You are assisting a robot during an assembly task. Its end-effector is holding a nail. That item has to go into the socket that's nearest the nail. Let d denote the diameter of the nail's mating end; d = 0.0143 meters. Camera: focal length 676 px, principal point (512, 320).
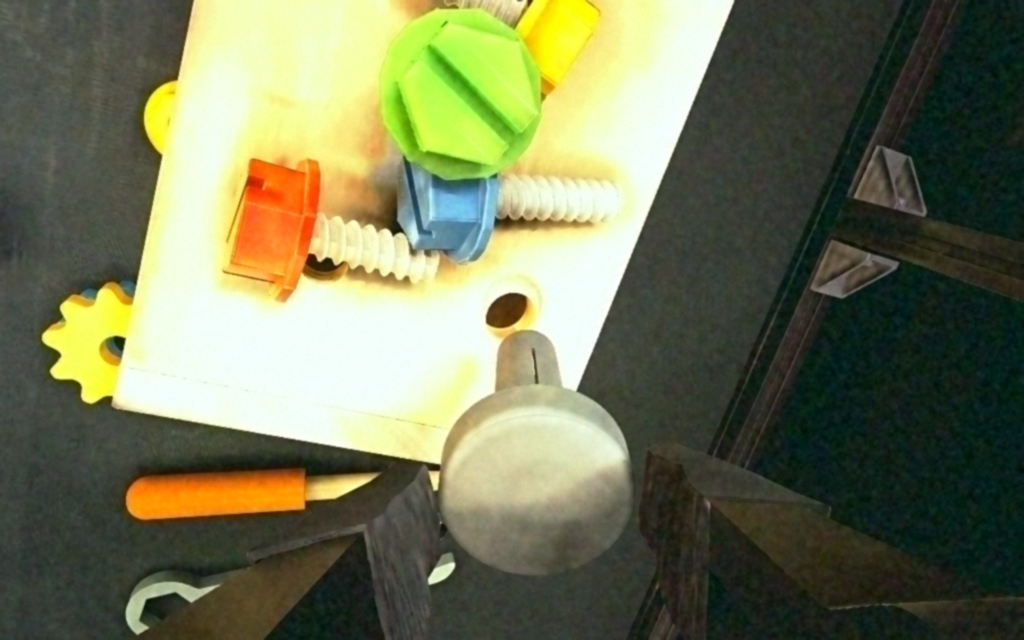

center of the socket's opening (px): (511, 318)
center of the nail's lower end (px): (526, 356)
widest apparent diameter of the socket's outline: 53 px
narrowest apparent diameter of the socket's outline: 47 px
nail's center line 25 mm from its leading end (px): (530, 408)
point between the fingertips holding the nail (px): (536, 485)
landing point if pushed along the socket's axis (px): (492, 304)
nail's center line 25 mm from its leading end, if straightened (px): (558, 405)

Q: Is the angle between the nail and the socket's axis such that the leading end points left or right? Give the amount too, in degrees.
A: 13 degrees right

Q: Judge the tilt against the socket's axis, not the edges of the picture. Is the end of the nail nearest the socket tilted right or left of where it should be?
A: right

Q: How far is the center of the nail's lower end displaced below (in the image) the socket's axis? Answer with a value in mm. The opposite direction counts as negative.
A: -4.7

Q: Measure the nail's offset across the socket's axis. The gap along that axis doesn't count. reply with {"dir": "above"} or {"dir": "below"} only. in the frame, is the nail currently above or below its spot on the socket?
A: {"dir": "above"}
